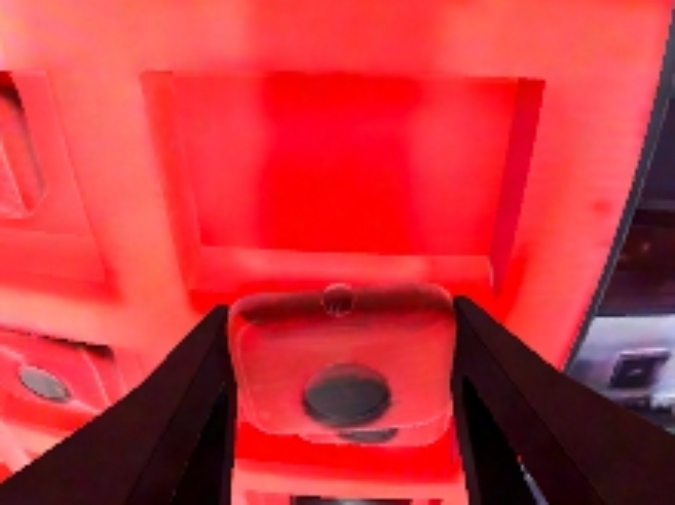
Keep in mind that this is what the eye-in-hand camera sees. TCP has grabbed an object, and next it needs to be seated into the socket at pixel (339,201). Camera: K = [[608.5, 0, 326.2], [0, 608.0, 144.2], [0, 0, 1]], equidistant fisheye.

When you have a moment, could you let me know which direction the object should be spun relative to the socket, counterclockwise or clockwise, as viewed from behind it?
Clockwise
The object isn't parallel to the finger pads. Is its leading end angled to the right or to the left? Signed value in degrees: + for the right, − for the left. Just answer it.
0
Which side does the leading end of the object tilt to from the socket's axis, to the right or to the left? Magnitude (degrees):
5° left
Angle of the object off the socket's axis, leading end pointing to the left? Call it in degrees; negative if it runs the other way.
5
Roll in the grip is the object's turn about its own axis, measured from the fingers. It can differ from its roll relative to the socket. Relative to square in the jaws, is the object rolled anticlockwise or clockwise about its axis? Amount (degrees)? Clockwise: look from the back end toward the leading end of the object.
3° anticlockwise
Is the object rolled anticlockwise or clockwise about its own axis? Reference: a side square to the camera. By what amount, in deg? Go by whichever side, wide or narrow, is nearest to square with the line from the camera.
1° anticlockwise
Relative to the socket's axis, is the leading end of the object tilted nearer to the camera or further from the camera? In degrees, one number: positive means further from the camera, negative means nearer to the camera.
6
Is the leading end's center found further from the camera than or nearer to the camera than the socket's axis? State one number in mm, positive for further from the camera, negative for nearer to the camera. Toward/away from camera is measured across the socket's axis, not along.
32.1
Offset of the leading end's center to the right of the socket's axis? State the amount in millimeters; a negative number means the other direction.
2.8
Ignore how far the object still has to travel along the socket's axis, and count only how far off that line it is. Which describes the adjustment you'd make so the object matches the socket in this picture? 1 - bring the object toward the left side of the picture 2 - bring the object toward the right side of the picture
1
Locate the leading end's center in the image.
(343, 350)
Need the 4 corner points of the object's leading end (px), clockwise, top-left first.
(222, 290), (453, 273), (444, 396), (251, 409)
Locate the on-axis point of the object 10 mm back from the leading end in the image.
(345, 389)
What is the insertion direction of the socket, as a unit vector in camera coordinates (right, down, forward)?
[0.08, -0.54, 0.84]
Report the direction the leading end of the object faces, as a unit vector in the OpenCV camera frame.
[-0.02, -0.45, 0.89]
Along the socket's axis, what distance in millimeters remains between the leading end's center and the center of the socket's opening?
5.9 mm
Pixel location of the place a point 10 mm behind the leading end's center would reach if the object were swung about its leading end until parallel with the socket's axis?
(340, 392)
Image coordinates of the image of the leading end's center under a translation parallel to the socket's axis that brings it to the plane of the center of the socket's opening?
(345, 327)
